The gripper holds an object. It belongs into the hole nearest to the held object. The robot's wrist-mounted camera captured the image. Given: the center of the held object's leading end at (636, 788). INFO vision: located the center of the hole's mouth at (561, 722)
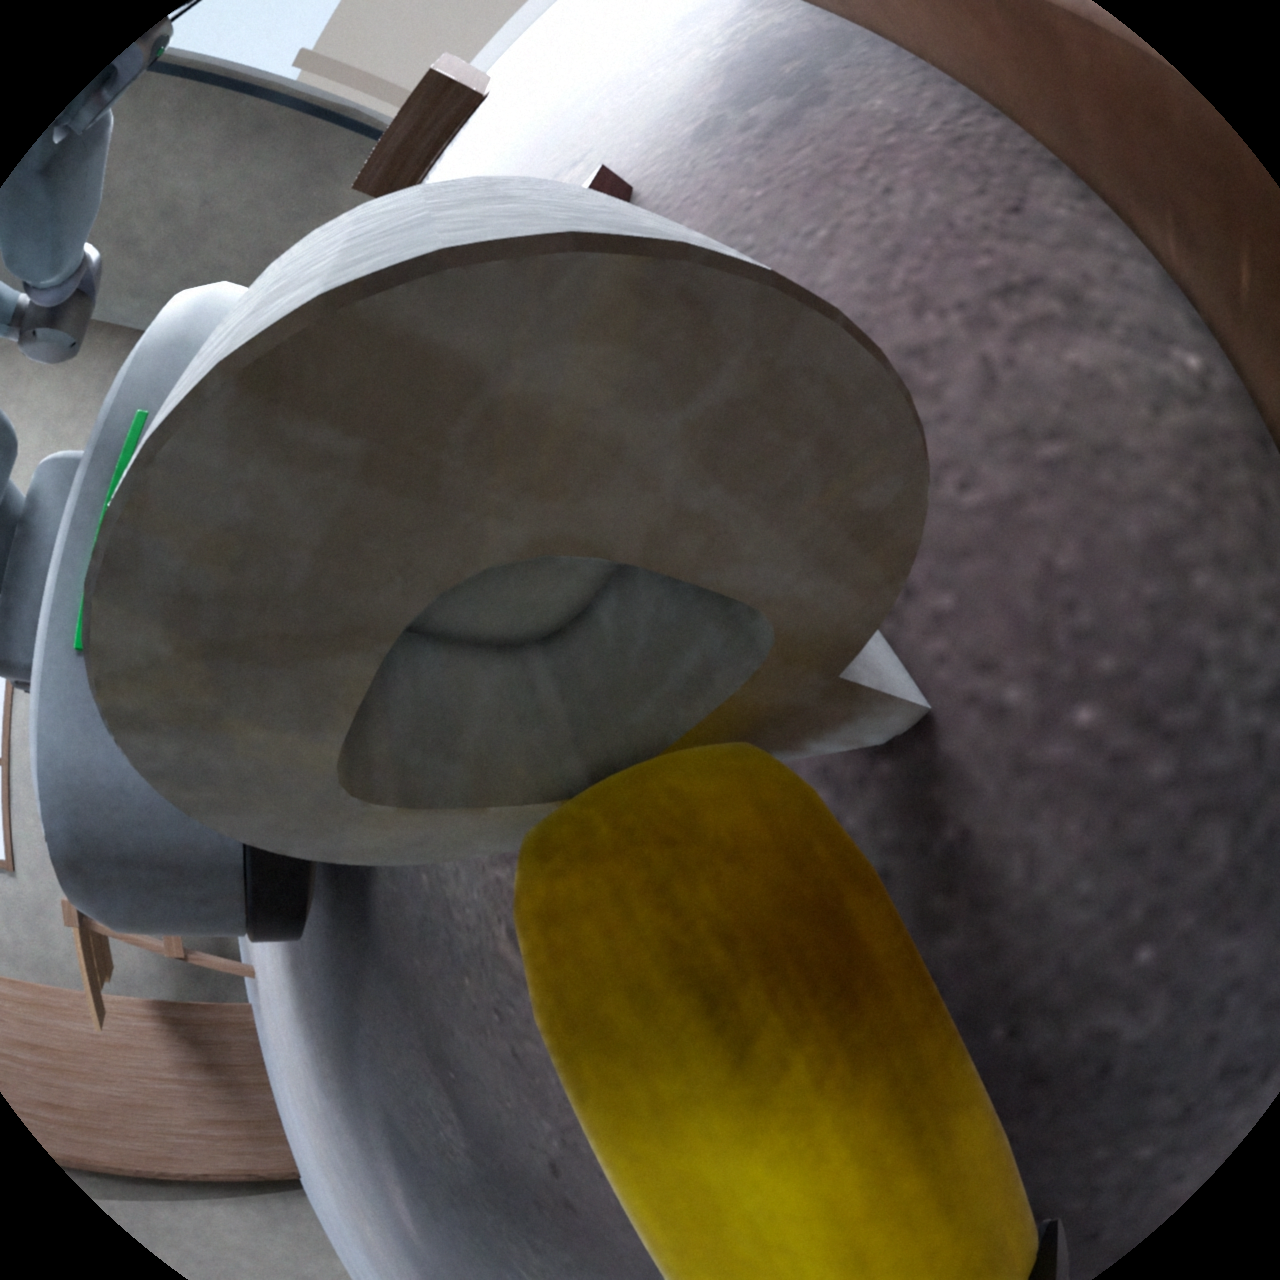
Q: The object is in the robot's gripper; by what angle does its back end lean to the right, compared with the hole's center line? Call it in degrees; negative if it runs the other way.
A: +1
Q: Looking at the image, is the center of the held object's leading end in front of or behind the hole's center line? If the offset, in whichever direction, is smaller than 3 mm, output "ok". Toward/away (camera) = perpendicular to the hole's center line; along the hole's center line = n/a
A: Behind
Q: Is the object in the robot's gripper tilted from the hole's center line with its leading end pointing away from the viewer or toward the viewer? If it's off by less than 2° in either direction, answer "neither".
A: Toward
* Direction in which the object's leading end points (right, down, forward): [-0.39, -0.80, 0.45]
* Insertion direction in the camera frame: [-0.37, -0.77, 0.52]
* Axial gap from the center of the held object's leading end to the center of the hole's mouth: 0.2 cm
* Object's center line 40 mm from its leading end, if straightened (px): (796, 1141)
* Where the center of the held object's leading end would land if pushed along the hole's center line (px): (628, 767)
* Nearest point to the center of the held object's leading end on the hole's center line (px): (571, 750)
